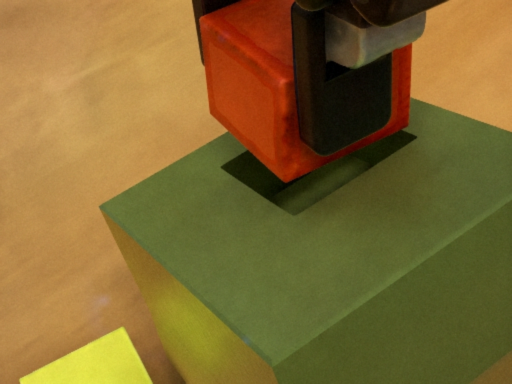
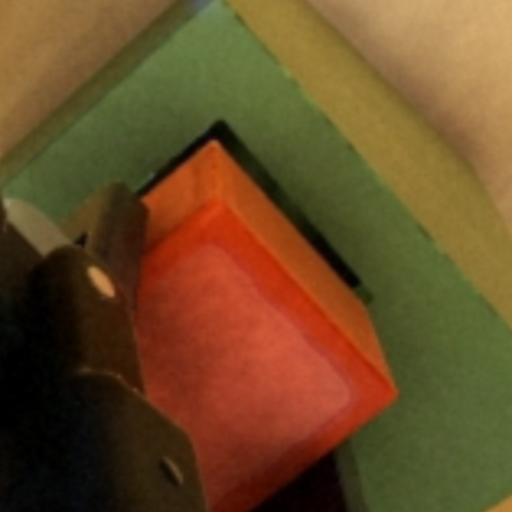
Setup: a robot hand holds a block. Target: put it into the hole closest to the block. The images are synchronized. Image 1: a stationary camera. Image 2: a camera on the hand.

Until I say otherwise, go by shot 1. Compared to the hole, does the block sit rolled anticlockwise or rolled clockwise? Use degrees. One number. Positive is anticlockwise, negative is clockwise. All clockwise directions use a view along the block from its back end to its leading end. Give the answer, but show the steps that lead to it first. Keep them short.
Across its leading end, its midline runs from (243, 148) to (364, 95)
Matched to the hole, that would run from (244, 148) to (363, 95)
So it's rolled about 1° clockwise
Answer: -1
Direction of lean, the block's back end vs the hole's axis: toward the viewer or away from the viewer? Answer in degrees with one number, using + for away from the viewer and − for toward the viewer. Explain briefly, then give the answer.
Leading end at (305, 121)
10 mm back along its center line: (304, 87)
If it were straight, that would be at (295, 86)
The difference has a component of 2.4 px toward the viewer
At about 1.69 px/mm, that's 2.4 / 1.69 = 1.4 mm
Its back end leans asin(1.4 / 10) = 8° that way, so its leading end points away from the viewer
Answer: -8
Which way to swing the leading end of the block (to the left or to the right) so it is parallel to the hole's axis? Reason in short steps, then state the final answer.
Leading end at (305, 121)
10 mm back along its center line: (304, 87)
If it were straight, that would be at (295, 86)
The difference has a component of 8.7 px to the right
At about 4.04 px/mm, that's 8.7 / 4.04 = 2.2 mm
Its back end leans asin(2.2 / 10) = 13° that way, so its leading end points to the left
Answer: Right
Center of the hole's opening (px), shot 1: (313, 153)
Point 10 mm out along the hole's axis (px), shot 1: (303, 120)
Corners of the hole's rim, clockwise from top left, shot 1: (216, 168), (329, 101), (419, 137), (294, 216)
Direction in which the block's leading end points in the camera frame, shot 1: [0.07, 0.77, 0.63]
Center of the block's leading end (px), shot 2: (200, 295)
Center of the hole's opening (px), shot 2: (210, 277)
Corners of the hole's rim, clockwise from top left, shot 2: (56, 256), (220, 115), (377, 300), (199, 433)
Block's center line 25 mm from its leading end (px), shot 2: (204, 370)
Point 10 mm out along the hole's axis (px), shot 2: (196, 296)
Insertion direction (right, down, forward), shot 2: [0.28, -0.08, 0.96]
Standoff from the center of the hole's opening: 9.7 mm
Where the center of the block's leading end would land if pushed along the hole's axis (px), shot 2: (213, 277)
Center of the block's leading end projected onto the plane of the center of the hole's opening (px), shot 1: (315, 152)
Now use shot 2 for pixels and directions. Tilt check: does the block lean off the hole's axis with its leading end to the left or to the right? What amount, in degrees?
Left, 14°
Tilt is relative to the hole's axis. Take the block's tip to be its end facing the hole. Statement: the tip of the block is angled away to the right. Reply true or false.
false
